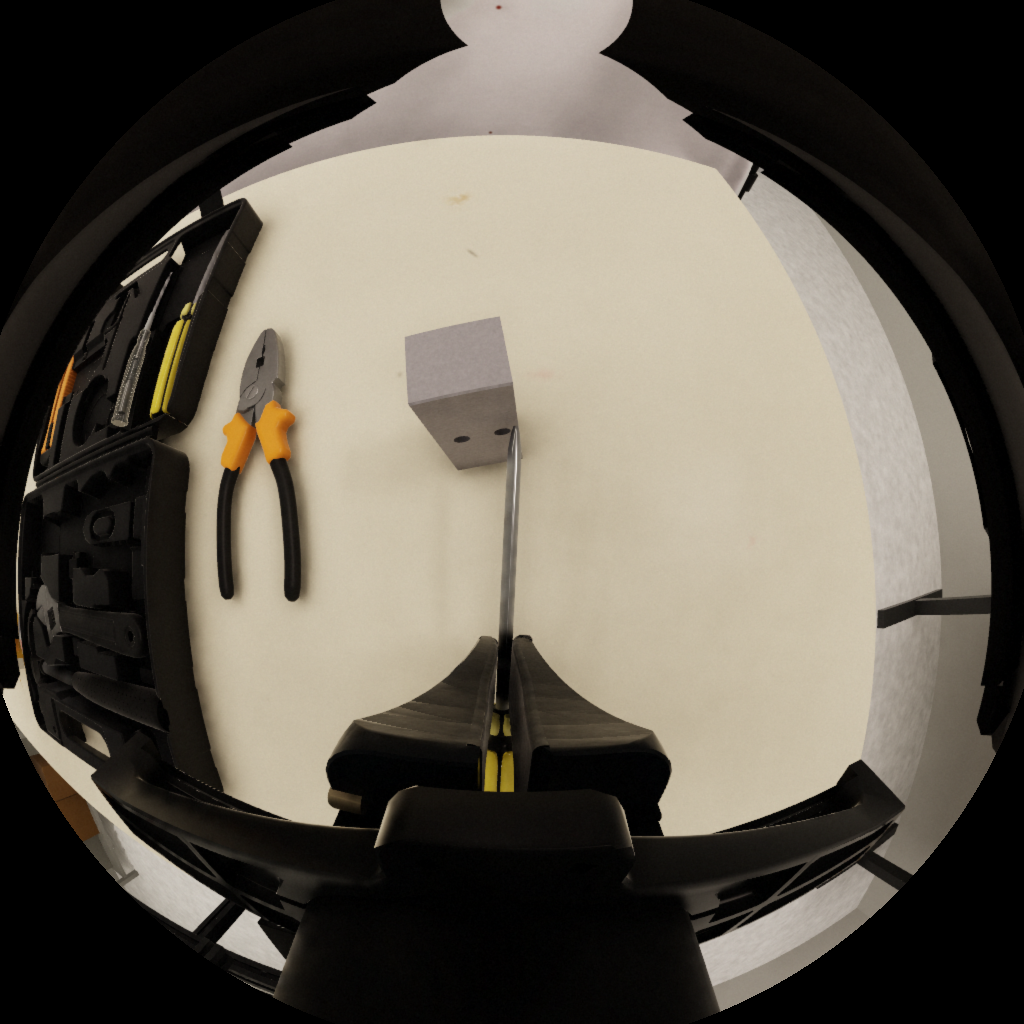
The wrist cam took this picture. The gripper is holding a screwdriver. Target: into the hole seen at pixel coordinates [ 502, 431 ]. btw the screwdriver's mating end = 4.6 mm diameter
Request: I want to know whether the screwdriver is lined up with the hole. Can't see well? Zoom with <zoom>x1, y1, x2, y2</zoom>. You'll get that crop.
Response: <zoom>430, 370, 600, 540</zoom>
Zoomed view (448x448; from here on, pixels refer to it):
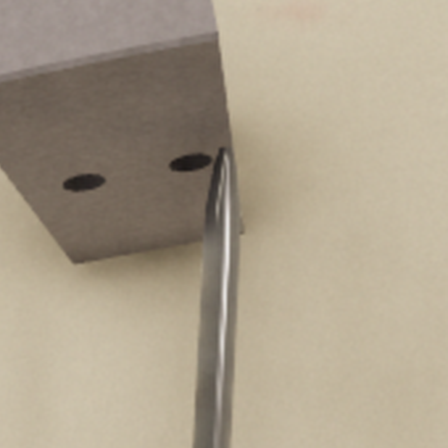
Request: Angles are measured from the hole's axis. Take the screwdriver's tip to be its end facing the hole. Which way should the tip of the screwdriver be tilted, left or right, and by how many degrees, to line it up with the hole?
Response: Left, 12 degrees
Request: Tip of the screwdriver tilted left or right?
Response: Right
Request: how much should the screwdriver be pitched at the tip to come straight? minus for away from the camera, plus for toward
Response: -6°
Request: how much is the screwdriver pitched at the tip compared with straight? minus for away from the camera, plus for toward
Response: +6°
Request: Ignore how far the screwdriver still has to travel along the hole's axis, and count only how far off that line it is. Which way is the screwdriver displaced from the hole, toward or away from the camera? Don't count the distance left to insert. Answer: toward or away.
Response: toward
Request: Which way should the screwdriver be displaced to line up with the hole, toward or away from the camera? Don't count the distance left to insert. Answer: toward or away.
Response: away
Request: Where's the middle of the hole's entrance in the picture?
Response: (190, 162)
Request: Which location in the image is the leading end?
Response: (226, 148)
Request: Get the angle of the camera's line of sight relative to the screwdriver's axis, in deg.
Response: 73°
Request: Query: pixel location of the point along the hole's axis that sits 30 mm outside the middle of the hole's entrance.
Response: (227, 382)
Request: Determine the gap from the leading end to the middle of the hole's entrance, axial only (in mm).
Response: 2.5 mm
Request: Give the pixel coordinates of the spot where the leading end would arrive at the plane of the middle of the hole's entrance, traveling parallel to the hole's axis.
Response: (222, 130)
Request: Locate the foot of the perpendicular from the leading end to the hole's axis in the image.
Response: (193, 180)
